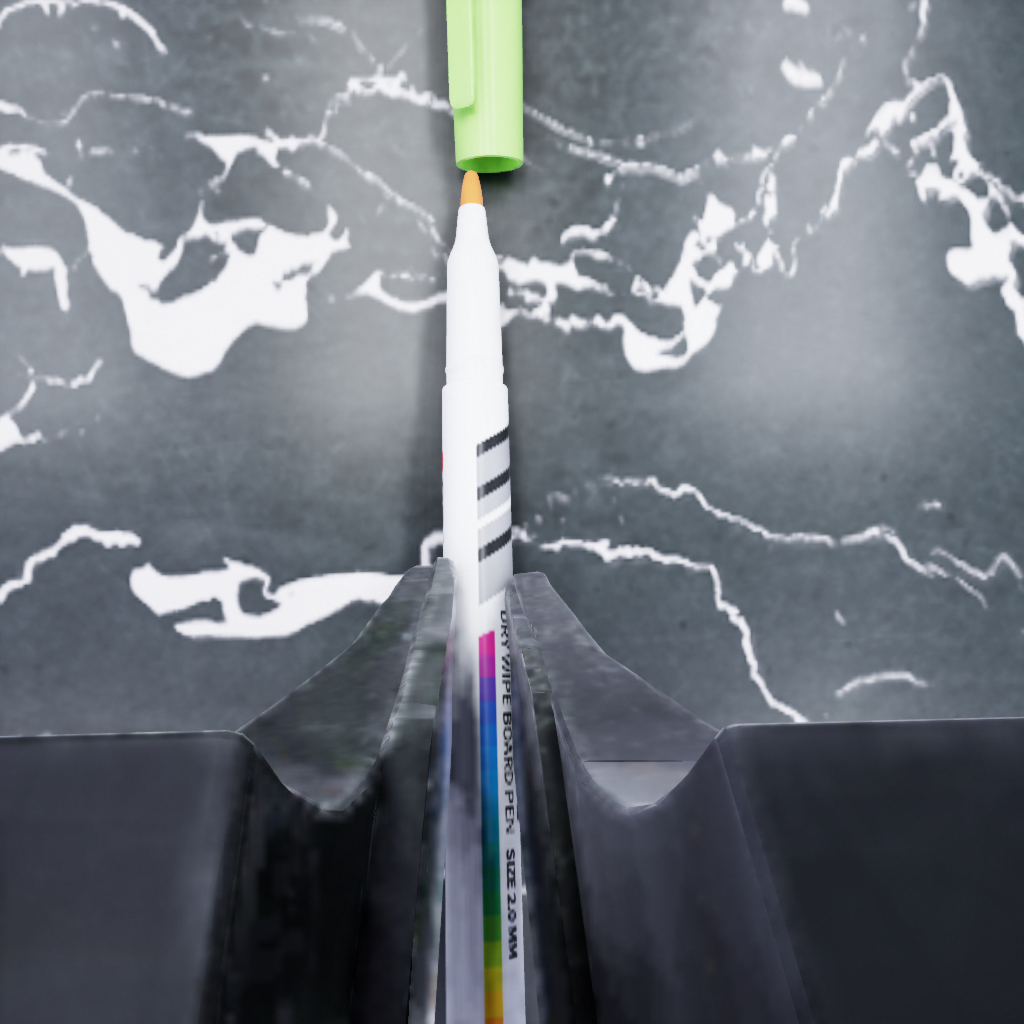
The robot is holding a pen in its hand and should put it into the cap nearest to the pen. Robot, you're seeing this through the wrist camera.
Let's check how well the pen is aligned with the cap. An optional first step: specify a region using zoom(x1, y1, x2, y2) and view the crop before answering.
zoom(330, 100, 560, 330)
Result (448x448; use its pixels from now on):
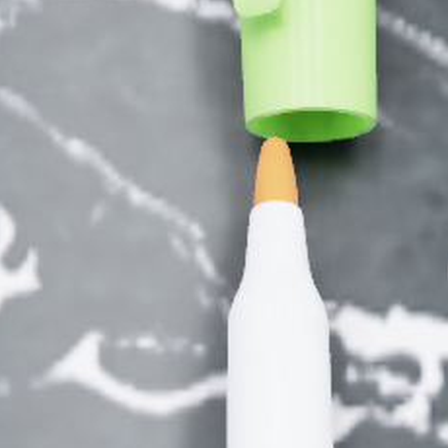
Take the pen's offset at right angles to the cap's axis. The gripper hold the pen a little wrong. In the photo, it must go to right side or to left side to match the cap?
Right side
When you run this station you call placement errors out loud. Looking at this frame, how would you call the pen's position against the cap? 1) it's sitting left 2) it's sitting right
1
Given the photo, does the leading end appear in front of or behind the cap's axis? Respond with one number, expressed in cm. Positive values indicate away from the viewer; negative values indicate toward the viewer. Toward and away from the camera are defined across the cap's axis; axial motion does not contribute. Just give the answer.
-0.3
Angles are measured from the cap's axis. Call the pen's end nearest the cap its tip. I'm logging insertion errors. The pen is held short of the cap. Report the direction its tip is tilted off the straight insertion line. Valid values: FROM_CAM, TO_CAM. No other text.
FROM_CAM
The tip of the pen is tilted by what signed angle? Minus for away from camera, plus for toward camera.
-16°
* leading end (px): [274, 139]
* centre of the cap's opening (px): [311, 126]
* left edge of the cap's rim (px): [254, 127]
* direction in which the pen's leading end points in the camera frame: [-0.02, -0.98, 0.20]
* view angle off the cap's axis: 75°
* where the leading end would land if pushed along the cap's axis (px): [274, 116]
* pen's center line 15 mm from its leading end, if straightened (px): [280, 327]
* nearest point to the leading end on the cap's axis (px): [311, 148]
